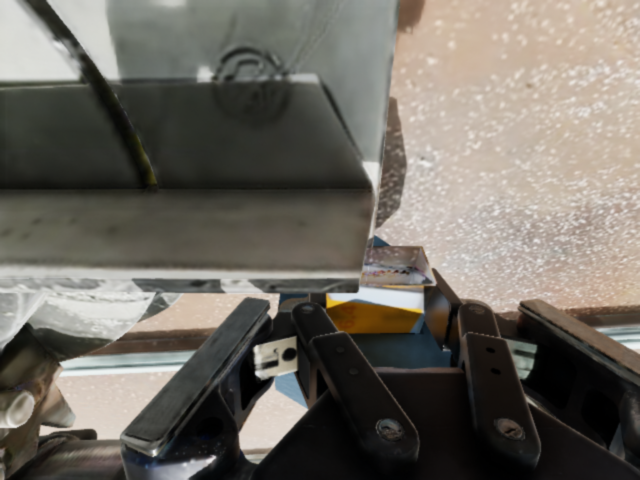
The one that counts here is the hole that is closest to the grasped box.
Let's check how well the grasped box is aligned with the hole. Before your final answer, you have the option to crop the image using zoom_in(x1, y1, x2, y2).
zoom_in(310, 200, 500, 390)
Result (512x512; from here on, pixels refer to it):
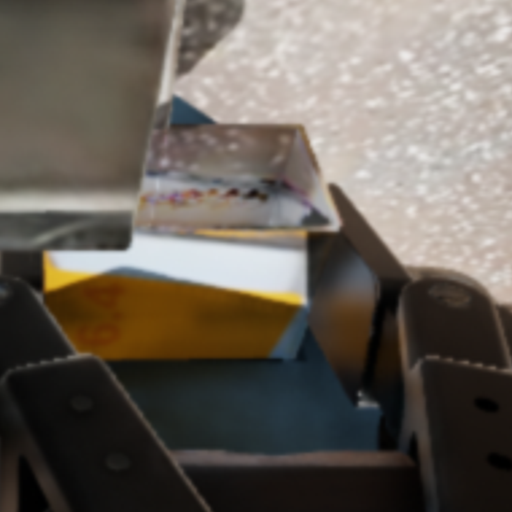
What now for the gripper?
Swing the grasped box's rear end 3° further from the camera, pivoting on its leading end. Roll it 2° clockwise, as seen from its rear end. Move the grasped box 2.6 mm further from the camera. Then push it straight in.
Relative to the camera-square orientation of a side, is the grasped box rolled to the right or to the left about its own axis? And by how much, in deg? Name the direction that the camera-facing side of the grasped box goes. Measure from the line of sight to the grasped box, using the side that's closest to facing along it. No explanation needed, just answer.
right, 17°
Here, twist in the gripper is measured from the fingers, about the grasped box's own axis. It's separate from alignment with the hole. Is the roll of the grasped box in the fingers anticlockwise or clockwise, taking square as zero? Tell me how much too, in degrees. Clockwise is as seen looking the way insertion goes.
anticlockwise, 2°
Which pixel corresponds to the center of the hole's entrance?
(150, 295)
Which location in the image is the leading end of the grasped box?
(152, 302)
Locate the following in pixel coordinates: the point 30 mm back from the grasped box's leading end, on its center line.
(174, 192)
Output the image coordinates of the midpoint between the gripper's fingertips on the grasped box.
(162, 222)
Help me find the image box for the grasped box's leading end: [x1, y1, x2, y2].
[22, 250, 296, 360]
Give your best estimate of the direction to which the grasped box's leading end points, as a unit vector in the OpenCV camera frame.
[-0.04, 0.76, 0.65]
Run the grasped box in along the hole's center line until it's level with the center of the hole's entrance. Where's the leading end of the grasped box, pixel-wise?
(152, 305)
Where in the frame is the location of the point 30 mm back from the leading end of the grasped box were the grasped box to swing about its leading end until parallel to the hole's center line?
(172, 185)
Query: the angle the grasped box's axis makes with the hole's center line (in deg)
3°
